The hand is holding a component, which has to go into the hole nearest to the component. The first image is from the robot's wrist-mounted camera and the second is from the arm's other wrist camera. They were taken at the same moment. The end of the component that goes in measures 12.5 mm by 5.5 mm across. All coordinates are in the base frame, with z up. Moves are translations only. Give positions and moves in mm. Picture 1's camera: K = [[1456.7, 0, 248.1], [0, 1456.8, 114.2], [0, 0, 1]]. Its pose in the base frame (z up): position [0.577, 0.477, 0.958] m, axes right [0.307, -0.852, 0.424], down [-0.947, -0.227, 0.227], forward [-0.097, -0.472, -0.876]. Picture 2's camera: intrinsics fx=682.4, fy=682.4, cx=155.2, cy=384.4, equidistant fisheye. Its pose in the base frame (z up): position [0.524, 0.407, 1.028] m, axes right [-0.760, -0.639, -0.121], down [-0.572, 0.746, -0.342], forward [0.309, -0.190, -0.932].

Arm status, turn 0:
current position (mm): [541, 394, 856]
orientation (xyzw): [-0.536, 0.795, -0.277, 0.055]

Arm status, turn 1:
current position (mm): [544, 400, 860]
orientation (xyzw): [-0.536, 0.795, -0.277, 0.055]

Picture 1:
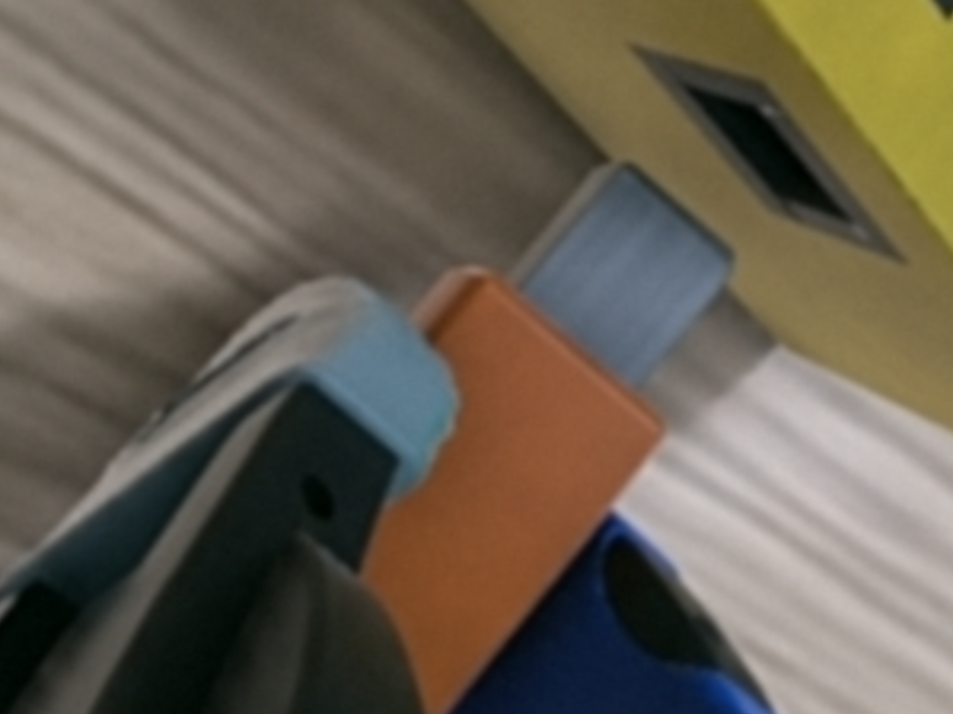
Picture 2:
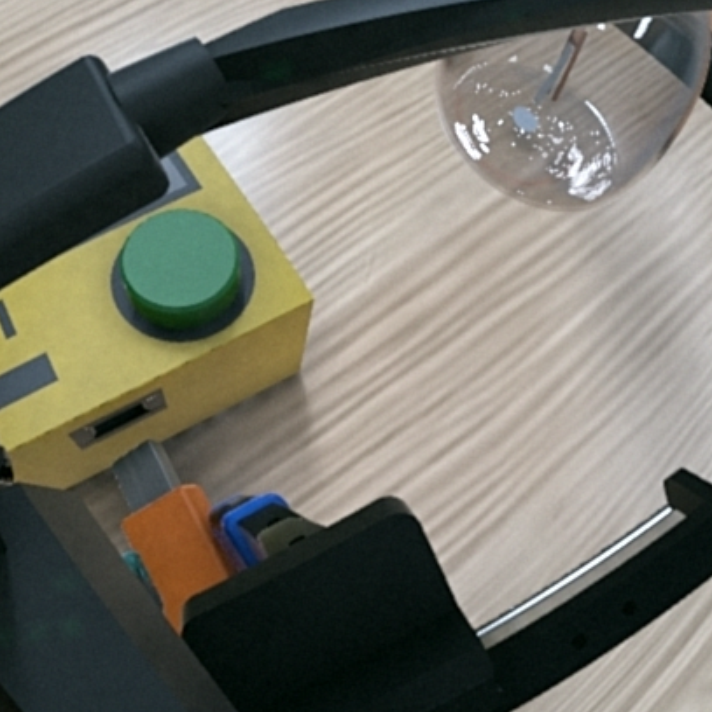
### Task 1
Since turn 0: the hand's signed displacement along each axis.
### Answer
[3, 6, 4]

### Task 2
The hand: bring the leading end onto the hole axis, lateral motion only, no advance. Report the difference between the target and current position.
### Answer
[0, 0, 4]
